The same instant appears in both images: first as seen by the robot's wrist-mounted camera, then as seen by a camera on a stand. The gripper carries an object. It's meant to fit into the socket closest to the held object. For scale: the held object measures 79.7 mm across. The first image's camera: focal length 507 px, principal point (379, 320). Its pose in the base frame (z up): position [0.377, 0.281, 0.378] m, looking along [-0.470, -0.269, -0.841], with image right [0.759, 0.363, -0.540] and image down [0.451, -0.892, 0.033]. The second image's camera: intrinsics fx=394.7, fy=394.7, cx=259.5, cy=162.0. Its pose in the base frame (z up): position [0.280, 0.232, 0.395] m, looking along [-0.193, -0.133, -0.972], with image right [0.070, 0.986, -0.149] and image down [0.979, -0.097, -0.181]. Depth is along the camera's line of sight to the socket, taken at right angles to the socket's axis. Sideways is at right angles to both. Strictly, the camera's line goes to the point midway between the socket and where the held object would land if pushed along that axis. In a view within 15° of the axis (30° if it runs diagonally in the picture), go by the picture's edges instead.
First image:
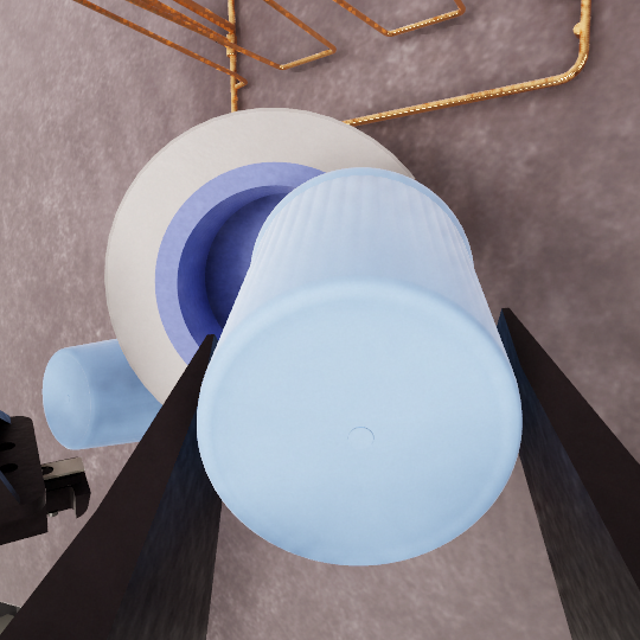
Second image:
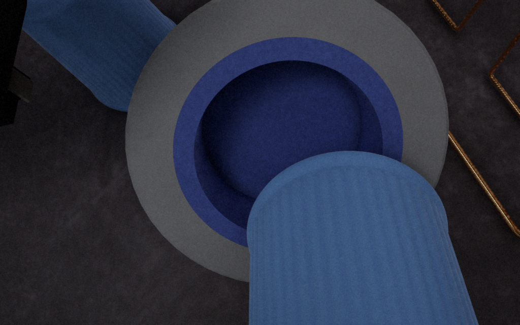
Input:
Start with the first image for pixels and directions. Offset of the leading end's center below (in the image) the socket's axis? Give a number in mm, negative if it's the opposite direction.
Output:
-4.9
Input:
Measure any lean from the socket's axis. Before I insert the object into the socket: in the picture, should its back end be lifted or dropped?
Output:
Lifted
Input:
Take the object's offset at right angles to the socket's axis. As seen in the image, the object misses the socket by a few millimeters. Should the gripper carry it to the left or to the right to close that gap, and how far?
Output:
To the left, 33.8 mm
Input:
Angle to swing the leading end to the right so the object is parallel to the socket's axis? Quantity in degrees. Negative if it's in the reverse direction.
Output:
0
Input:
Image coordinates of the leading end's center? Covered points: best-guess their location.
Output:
(362, 282)
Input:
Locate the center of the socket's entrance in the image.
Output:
(279, 289)
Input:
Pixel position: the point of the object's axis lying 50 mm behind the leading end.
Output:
(362, 329)
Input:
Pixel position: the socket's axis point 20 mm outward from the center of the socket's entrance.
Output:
(270, 295)
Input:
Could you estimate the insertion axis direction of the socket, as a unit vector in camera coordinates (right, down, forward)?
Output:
[-0.02, -0.17, 0.99]
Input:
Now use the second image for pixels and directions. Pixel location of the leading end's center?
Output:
(343, 237)
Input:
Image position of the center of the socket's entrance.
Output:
(288, 156)
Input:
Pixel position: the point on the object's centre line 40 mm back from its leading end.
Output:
(355, 315)
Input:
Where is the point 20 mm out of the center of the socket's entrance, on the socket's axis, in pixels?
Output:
(294, 176)
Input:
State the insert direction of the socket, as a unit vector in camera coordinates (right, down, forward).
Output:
[-0.04, -0.38, 0.92]
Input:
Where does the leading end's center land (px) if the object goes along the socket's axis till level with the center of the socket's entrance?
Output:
(332, 210)
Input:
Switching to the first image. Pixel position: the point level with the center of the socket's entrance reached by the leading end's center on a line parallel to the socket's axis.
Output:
(363, 277)
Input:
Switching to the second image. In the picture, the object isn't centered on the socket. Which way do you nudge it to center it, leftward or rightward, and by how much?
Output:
Leftward, 9.9 mm
